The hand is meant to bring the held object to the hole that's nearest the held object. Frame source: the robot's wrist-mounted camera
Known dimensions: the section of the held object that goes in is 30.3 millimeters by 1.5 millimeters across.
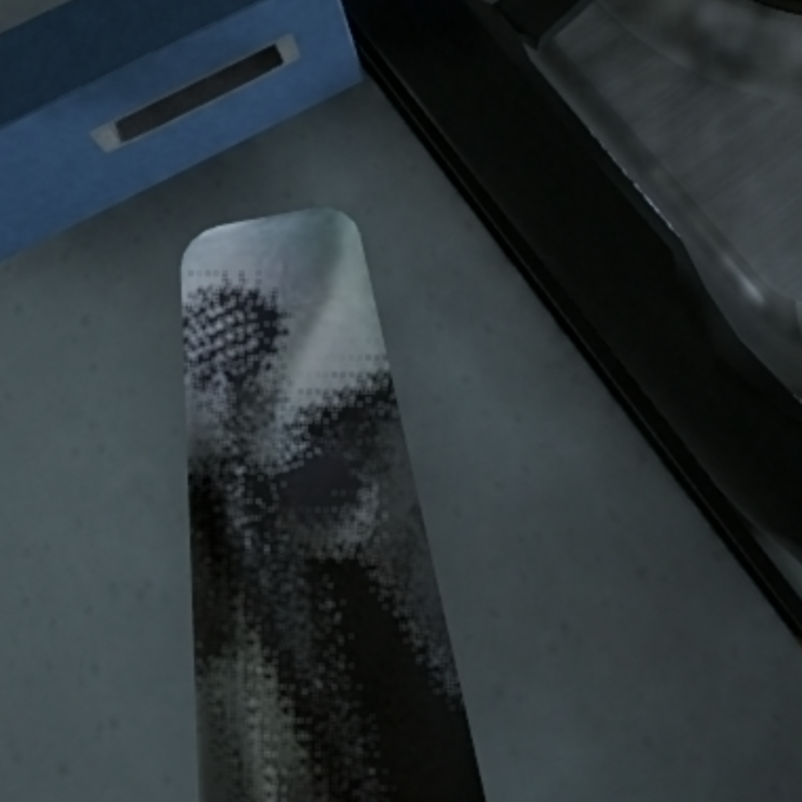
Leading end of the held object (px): [266, 218]
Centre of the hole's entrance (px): [198, 94]
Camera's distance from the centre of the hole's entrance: 15.7 cm
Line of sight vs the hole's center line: 48 deg
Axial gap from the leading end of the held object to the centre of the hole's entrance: 32.1 mm
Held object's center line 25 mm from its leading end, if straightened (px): [324, 344]
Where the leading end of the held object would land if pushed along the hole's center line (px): [208, 90]
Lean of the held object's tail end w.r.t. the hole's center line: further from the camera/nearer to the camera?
Nearer
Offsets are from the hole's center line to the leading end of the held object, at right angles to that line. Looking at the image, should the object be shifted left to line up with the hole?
Yes
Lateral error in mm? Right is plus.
2.1 mm
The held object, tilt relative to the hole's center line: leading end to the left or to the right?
Right
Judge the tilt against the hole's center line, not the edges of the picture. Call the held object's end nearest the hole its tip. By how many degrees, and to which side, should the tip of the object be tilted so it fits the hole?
14° to the left
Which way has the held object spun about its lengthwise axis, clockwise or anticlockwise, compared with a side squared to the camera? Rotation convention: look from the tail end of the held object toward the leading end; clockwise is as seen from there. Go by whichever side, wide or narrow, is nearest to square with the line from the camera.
Anticlockwise
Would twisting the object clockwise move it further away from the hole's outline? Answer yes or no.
Yes
